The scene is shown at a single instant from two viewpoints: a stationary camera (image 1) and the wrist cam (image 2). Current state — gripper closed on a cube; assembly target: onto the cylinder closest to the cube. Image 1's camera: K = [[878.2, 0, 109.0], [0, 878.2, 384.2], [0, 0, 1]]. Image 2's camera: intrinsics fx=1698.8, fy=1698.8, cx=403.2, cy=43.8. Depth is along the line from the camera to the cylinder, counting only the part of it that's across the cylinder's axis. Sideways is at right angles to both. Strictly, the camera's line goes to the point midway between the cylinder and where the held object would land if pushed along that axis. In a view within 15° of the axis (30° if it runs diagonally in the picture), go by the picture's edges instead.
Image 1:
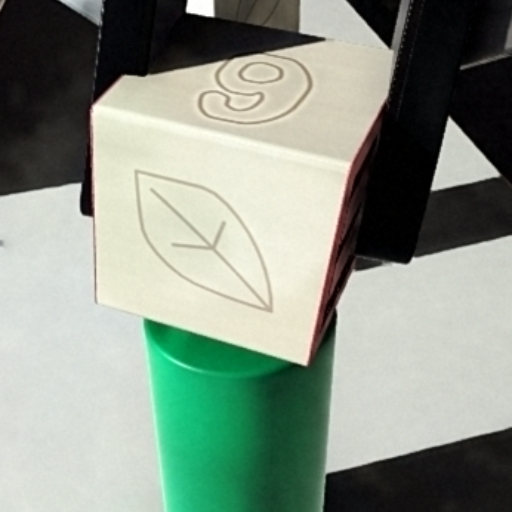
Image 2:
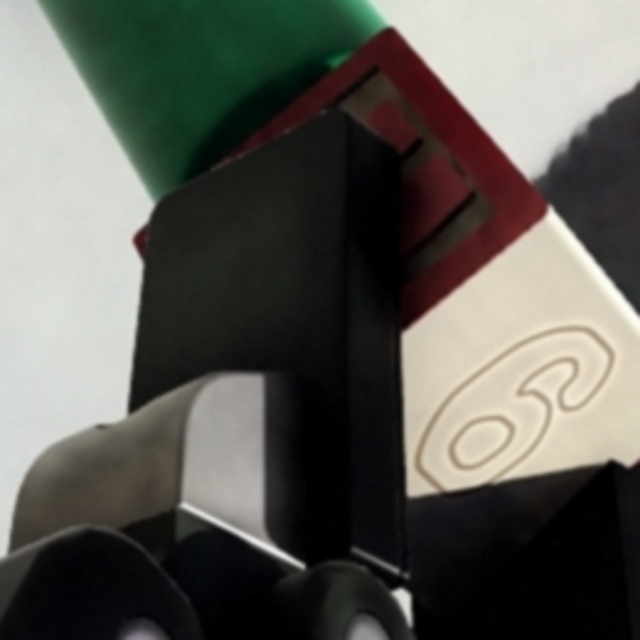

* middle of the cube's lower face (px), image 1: [235, 274]
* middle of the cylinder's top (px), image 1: [239, 309]
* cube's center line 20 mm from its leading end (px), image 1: [250, 151]
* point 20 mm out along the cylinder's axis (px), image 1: [237, 190]
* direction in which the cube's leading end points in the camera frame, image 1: [0.01, 0.70, 0.72]
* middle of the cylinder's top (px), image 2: [318, 177]
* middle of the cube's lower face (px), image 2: [348, 221]
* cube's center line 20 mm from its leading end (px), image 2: [438, 353]
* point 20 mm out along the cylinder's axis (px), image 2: [412, 318]
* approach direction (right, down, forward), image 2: [-0.45, -0.56, 0.70]
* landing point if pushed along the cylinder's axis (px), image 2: [321, 180]
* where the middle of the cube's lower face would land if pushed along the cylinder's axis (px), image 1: [235, 308]

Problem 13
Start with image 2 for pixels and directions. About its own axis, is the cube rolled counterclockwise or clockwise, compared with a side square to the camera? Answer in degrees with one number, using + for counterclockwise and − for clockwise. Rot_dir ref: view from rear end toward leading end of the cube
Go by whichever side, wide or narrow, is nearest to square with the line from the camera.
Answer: 7

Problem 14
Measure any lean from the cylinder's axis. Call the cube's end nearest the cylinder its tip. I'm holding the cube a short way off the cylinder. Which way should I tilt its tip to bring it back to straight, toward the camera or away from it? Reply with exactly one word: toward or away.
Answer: toward

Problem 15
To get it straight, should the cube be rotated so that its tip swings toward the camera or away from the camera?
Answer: Toward the camera

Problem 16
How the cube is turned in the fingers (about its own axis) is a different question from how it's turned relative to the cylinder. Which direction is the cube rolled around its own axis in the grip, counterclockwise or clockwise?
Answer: clockwise

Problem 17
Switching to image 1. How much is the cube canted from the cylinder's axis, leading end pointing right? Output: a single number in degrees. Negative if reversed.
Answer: -6
